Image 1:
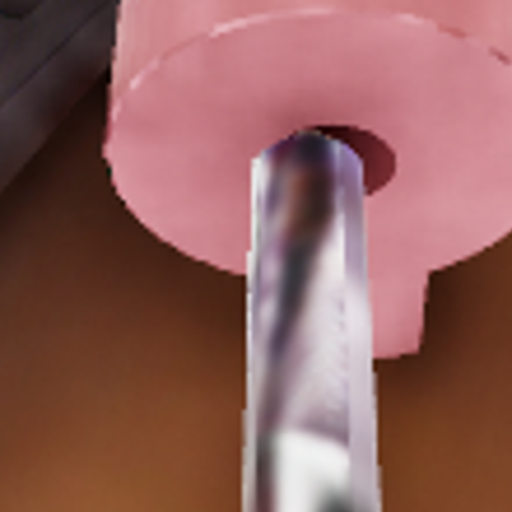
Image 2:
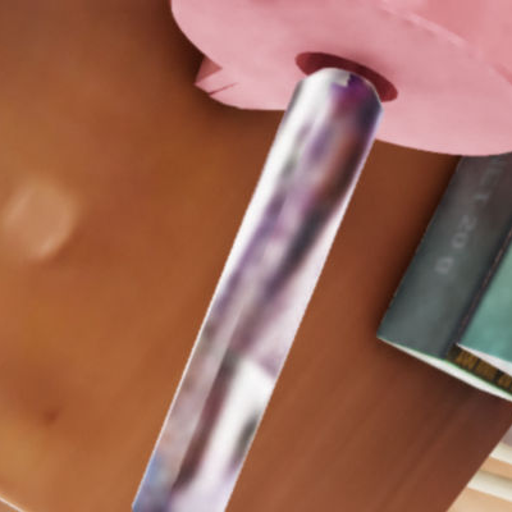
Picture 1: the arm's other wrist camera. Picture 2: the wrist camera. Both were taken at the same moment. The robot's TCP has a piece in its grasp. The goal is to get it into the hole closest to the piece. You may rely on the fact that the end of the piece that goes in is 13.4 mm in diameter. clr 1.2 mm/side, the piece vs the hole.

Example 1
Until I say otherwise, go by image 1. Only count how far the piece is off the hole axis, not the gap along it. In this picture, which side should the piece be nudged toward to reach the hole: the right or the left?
It should be nudged toward the right.
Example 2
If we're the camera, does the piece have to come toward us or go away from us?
away from us
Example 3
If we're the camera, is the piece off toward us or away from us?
toward us
